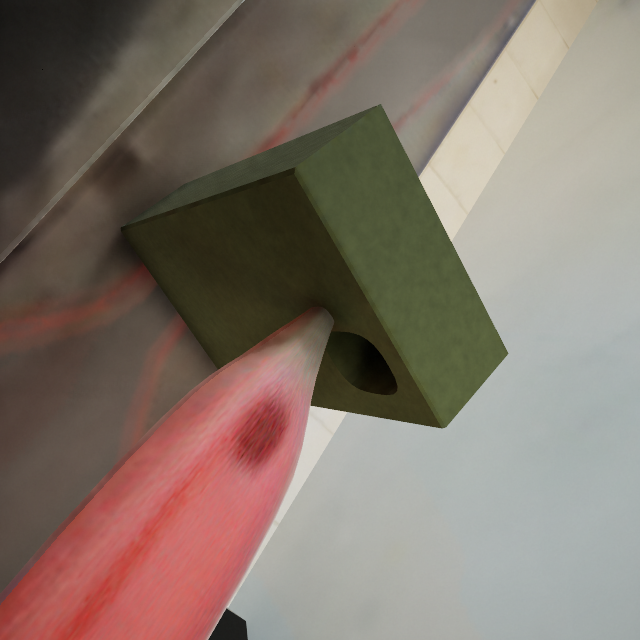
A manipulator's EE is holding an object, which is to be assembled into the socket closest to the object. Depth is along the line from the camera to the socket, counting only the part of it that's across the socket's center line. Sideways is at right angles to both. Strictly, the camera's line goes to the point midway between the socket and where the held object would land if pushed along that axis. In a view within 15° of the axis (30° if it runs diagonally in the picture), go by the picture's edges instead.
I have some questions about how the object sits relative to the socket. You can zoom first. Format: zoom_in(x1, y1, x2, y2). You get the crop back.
zoom_in(120, 240, 450, 570)
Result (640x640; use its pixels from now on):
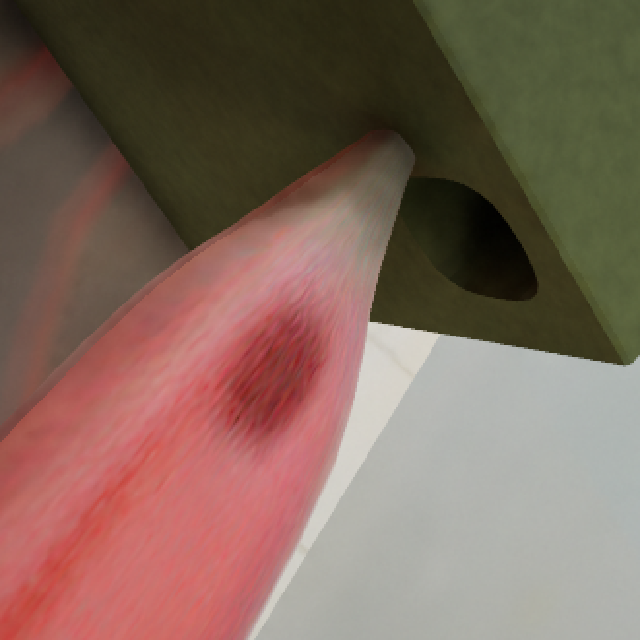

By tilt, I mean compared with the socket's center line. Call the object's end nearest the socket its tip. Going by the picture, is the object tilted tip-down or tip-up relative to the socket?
tip-up

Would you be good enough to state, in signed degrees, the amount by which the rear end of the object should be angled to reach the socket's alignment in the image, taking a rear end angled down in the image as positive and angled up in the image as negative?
-8°

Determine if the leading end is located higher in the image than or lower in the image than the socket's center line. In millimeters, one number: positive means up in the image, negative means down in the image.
10

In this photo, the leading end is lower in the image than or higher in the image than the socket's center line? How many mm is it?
higher, 10 mm

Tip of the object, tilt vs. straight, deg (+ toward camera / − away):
-6°

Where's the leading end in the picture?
(391, 147)

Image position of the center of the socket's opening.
(463, 239)

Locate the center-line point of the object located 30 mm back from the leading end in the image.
(171, 427)

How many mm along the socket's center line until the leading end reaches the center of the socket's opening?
0 mm

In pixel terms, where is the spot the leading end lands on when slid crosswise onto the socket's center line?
(460, 242)

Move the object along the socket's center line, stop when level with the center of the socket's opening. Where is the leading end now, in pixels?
(394, 143)

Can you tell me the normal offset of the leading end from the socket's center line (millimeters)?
10 mm
